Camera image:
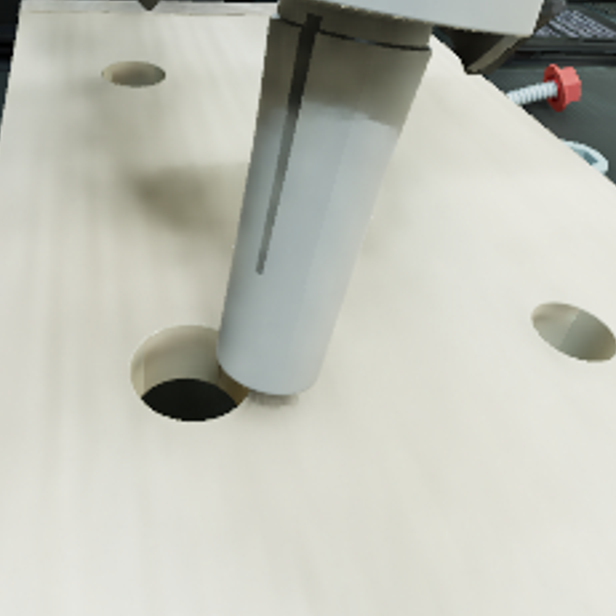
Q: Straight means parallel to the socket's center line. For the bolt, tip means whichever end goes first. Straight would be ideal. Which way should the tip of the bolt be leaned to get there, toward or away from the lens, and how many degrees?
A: Away from the lens, 12°
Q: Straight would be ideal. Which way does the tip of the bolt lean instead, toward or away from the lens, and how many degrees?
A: Toward the lens, 12°
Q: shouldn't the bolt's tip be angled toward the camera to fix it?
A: no
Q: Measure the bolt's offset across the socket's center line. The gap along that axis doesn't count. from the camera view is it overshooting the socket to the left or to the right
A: to the right
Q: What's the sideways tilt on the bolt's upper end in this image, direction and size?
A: Right, 4°
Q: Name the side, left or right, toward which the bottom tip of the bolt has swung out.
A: left
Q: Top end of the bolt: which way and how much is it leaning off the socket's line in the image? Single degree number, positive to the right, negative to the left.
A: 4°
